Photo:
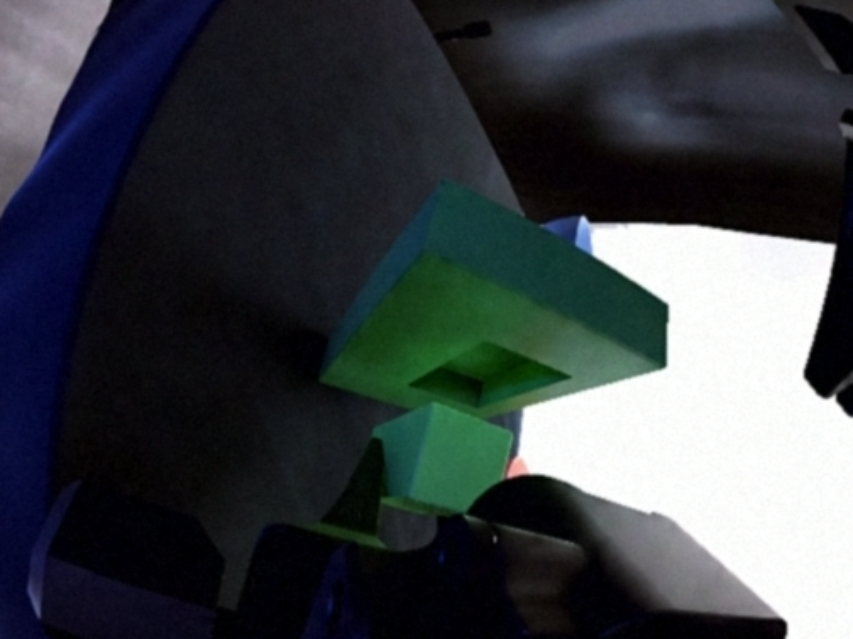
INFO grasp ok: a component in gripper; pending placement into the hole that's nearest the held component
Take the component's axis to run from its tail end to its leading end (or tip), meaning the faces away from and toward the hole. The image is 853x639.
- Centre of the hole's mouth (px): (480, 381)
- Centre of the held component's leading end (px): (434, 429)
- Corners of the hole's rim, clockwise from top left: (406, 385), (485, 339), (574, 377), (477, 408)
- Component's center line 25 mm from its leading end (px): (417, 497)
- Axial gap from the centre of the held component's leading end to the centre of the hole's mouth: 21.1 mm
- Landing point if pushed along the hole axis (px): (446, 374)
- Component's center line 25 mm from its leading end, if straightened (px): (420, 498)
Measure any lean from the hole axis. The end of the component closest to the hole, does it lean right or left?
It leans right.
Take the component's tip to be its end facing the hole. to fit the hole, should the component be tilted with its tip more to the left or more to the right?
left
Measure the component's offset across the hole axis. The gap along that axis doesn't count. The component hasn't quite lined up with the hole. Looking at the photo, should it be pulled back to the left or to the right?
It should be pulled back to the right.
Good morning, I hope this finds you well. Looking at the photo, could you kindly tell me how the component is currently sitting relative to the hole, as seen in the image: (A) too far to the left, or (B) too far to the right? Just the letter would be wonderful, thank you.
A
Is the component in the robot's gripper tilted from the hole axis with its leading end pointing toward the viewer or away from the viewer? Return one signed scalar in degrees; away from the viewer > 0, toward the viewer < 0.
1
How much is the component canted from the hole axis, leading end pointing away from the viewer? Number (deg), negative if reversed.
1
